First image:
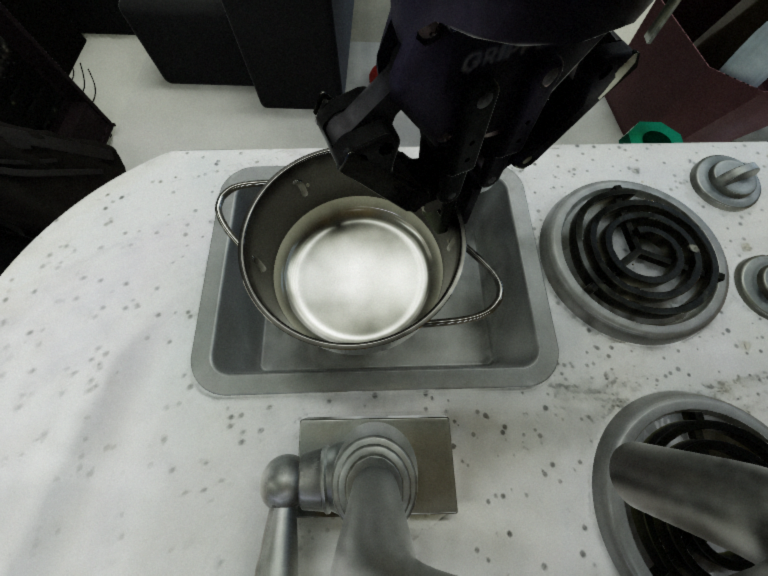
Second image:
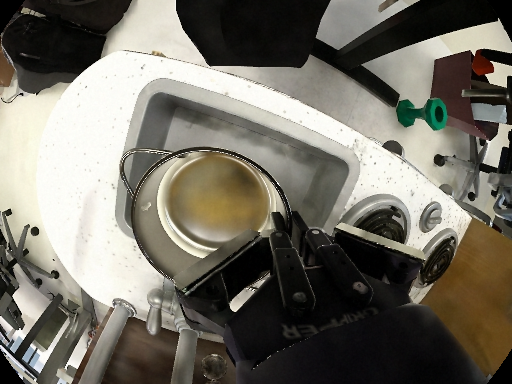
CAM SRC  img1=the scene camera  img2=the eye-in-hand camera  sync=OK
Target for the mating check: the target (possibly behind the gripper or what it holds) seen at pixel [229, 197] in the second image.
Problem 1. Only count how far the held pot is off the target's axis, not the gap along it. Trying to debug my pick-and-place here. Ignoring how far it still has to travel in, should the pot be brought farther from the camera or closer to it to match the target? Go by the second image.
Closer
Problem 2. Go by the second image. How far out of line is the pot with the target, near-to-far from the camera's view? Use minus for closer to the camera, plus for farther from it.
+10.1 mm
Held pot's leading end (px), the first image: (360, 276)
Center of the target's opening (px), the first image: (373, 263)
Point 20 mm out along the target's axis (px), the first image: (373, 251)
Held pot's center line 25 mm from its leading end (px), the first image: (358, 262)
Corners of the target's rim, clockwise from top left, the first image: (237, 180), (505, 176), (541, 365), (207, 374)
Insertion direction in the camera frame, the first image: [-0.01, 0.35, 0.94]
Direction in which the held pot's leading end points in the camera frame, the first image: [0.00, 0.34, 0.94]
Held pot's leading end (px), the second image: (216, 204)
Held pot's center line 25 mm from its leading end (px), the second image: (213, 214)
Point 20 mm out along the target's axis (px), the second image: (228, 204)
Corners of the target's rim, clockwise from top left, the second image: (151, 89), (353, 165), (294, 278), (122, 224)
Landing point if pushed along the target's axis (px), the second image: (217, 203)
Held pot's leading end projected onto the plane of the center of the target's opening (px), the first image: (360, 277)
